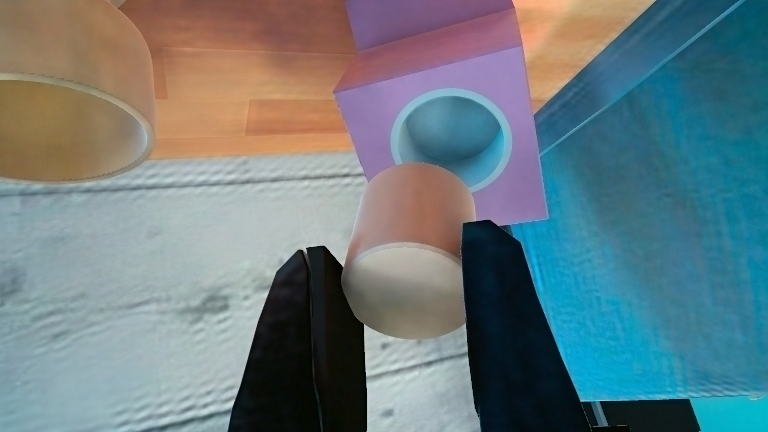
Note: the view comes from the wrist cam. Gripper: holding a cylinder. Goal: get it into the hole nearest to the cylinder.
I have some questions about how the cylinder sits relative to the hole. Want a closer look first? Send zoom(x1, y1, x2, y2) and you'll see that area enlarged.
zoom(310, 40, 600, 330)
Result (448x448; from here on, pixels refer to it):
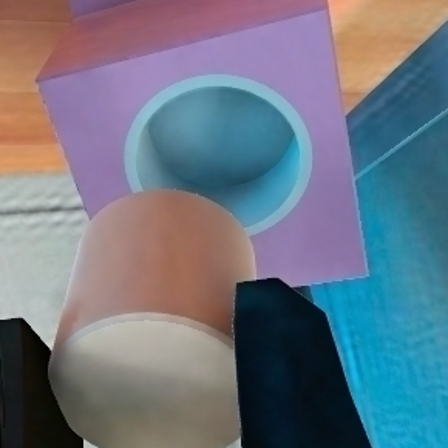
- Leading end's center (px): (165, 264)
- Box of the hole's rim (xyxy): [135, 86, 300, 231]
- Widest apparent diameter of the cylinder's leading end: 177 px
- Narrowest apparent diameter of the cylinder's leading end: 141 px
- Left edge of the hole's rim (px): (135, 153)
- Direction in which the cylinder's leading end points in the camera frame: [0.11, -0.61, 0.79]
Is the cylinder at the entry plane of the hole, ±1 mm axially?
No
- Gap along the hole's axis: 23.9 mm
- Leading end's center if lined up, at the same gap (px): (208, 237)
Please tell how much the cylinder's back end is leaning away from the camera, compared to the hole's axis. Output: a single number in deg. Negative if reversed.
0
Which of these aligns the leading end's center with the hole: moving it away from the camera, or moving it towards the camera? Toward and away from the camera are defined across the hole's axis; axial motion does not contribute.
Towards
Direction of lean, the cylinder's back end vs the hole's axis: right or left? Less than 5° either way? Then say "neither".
neither
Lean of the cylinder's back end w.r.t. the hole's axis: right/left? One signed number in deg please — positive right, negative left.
+3
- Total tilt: 3°
